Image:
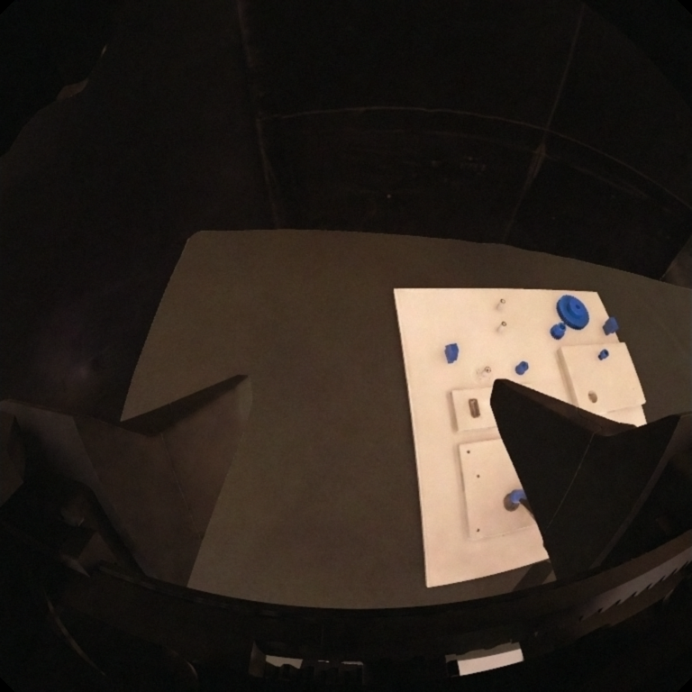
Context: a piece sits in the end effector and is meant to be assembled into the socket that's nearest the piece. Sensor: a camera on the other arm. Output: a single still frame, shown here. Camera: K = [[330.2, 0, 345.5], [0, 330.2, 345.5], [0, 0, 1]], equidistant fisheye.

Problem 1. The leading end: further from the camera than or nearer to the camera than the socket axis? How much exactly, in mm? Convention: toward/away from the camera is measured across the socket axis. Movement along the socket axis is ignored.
further, 3.6 mm
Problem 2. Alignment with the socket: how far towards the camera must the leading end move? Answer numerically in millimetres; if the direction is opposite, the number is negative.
3.6
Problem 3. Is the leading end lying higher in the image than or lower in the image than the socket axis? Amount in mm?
higher, 6.4 mm
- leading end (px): (515, 496)
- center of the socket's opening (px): (511, 502)
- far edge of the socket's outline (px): (518, 501)
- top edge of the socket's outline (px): (510, 494)
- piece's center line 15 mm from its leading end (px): (521, 495)
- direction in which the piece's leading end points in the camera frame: [0.07, 0.42, 0.90]
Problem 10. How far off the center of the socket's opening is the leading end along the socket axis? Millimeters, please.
Can't tell exactly from this far: probably 0 to 10 mm. A closer look would settle it.
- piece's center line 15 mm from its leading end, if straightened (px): (522, 494)
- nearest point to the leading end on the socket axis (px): (513, 501)
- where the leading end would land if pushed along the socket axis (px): (513, 496)
